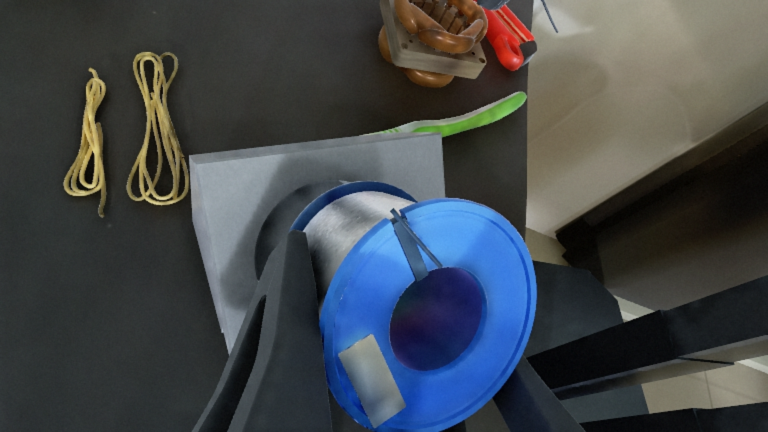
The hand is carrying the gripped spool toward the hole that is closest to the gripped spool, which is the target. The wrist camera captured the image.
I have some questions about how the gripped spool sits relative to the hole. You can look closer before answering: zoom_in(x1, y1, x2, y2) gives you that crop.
zoom_in(190, 80, 480, 370)
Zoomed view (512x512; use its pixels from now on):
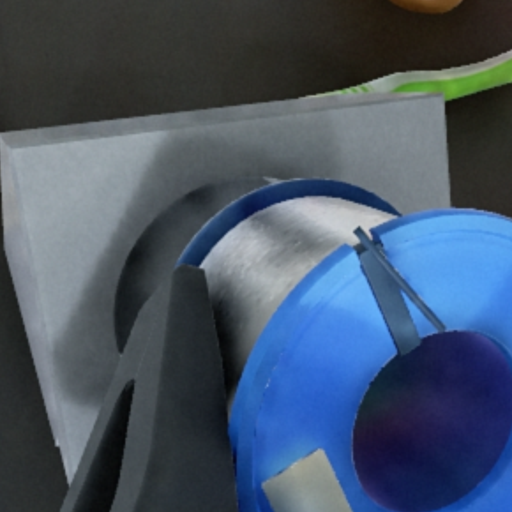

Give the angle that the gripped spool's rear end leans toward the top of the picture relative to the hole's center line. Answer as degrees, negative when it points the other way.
-0.7

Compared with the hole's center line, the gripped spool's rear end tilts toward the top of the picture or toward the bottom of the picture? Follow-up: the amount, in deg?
0.7 degrees down

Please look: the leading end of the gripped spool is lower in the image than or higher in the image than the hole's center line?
Higher

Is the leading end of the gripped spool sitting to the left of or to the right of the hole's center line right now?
Right

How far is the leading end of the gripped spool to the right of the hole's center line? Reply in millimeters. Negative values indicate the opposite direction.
1

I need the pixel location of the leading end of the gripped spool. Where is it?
(304, 324)

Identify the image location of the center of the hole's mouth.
(248, 307)

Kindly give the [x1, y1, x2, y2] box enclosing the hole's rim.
[113, 176, 365, 432]

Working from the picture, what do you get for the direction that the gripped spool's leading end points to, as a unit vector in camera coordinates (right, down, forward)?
[-0.42, -0.18, 0.89]

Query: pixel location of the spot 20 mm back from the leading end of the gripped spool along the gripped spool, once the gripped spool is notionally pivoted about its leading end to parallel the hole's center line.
(361, 363)

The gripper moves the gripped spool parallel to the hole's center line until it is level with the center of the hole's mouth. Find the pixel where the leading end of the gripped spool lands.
(255, 290)
